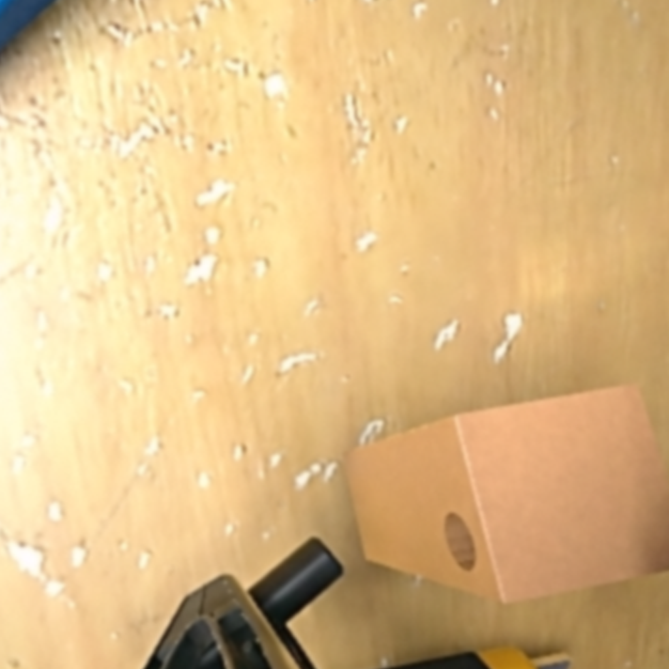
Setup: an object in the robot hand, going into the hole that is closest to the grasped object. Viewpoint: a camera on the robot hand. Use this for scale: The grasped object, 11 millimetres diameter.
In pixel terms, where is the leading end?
(330, 551)
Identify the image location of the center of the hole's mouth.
(459, 541)
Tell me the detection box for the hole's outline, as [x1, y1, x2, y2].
[444, 512, 475, 570]
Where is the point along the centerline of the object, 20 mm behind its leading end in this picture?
(262, 609)
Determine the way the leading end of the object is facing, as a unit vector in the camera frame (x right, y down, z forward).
[0.77, -0.64, 0.03]
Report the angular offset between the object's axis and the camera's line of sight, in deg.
89
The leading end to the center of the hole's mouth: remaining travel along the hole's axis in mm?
28.5 mm
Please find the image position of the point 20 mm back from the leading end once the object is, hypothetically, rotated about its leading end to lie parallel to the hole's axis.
(243, 568)
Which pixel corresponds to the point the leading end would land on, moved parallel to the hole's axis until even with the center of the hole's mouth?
(450, 529)
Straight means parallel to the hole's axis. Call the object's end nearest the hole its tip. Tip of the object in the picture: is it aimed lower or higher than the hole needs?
higher
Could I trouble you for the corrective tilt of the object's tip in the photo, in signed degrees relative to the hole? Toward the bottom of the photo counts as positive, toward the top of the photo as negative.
+28°
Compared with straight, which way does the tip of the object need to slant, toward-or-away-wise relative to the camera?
Away from the camera
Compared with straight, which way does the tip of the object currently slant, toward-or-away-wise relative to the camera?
Toward the camera
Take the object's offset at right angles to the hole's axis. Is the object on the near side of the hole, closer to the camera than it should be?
No
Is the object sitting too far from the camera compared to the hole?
Yes
